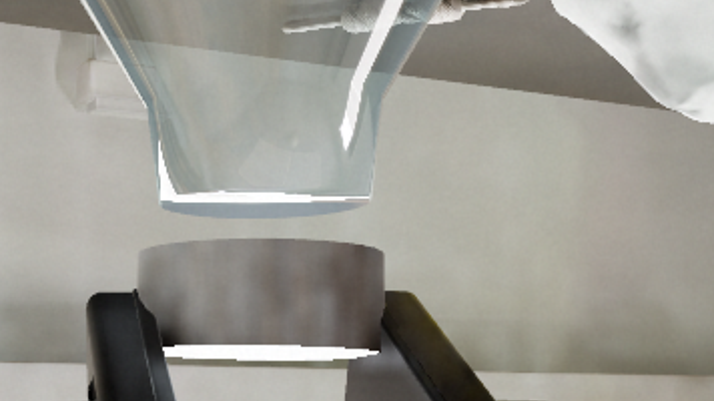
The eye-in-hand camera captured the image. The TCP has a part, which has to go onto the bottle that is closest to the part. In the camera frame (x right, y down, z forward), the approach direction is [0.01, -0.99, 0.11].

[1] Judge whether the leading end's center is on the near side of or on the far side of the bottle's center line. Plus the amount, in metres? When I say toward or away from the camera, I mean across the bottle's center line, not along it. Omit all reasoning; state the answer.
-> 0.0039 m to the far side
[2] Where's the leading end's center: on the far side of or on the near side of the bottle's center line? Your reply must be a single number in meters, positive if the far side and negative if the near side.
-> 0.0039
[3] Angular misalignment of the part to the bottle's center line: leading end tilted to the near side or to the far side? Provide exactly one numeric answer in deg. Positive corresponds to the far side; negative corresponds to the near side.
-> 0
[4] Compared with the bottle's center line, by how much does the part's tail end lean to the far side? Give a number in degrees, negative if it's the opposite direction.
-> 0
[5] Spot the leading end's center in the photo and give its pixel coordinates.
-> (258, 255)
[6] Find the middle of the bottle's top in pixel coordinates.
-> (264, 203)
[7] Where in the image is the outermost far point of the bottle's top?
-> (264, 219)
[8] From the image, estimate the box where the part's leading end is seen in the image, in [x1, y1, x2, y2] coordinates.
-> [138, 238, 384, 269]
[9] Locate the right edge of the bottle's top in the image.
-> (373, 200)
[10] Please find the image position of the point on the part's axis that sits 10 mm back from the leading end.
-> (258, 336)
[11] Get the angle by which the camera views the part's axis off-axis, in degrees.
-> 83
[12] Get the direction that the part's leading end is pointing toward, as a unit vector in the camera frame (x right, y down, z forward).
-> [0.02, -0.99, 0.12]
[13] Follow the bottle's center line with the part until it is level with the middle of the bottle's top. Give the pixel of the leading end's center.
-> (258, 208)
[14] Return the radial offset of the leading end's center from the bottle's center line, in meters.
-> 0.0040
